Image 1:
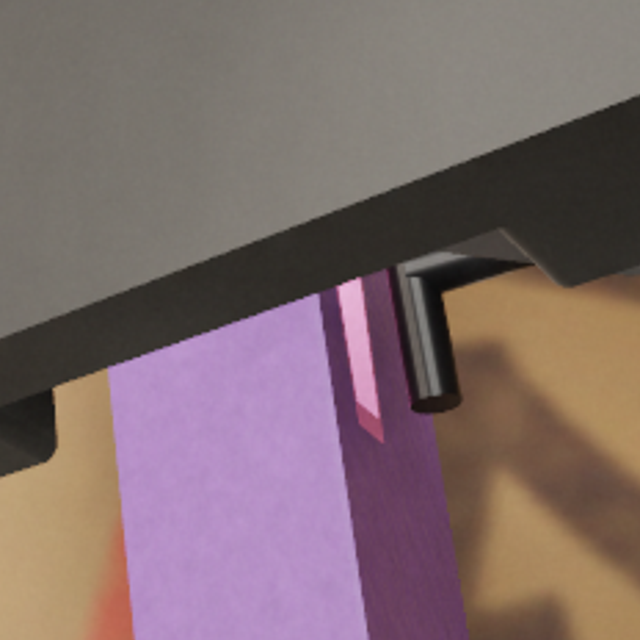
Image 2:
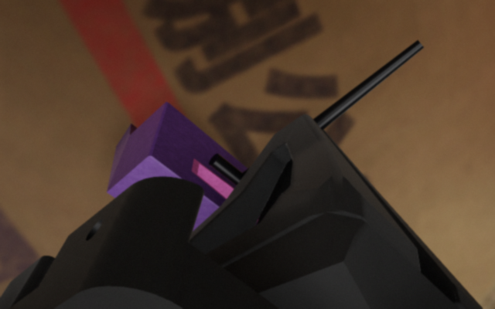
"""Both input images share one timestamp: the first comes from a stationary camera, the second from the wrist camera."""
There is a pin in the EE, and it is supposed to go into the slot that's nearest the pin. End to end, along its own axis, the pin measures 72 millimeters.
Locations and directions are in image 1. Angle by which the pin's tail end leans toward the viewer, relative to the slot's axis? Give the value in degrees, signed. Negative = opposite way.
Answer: -2

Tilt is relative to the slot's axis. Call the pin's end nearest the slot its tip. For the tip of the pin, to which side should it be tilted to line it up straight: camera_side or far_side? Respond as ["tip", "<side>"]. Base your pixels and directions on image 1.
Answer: ["tip", "far_side"]

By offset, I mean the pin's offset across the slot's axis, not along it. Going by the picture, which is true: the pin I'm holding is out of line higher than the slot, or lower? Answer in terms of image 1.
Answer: lower

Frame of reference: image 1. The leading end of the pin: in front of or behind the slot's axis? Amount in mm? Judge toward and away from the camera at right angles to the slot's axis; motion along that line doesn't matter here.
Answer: behind, 1 mm

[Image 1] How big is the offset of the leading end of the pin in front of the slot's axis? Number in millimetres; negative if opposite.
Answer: -1
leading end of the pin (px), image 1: x=386, y=275
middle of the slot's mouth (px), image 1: x=346, y=268
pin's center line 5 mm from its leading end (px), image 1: x=438, y=261
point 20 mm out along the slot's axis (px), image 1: x=556, y=207
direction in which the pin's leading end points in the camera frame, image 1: [-0.86, 0.25, 0.45]
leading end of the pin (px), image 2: x=238, y=186
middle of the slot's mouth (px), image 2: x=230, y=193
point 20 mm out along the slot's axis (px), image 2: x=273, y=161
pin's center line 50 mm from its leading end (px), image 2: x=356, y=94
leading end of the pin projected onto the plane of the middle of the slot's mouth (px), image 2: x=232, y=191
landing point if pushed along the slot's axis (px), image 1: x=355, y=284

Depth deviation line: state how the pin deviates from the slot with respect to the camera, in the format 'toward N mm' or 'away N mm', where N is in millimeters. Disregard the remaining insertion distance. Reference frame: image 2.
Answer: away 2 mm

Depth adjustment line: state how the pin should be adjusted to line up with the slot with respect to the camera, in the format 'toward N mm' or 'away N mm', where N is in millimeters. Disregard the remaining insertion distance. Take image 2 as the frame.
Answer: toward 2 mm

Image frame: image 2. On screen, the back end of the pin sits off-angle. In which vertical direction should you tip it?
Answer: Down
